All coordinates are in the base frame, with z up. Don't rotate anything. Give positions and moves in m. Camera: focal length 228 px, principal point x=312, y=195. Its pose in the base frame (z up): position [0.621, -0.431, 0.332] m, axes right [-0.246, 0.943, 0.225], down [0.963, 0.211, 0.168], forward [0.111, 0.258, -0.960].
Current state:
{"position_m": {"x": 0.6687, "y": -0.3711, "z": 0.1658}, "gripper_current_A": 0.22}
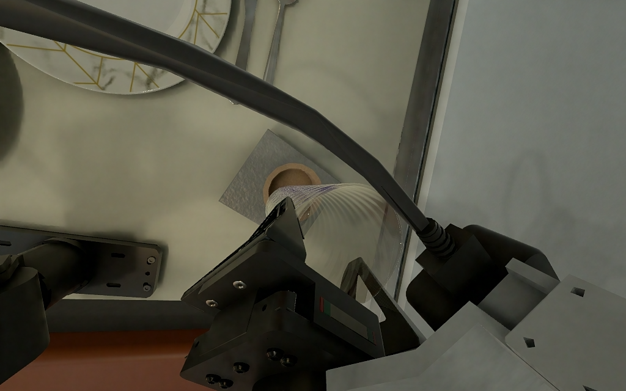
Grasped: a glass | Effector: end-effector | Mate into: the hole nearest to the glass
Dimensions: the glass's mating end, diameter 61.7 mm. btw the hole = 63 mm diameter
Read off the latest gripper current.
0.22 A
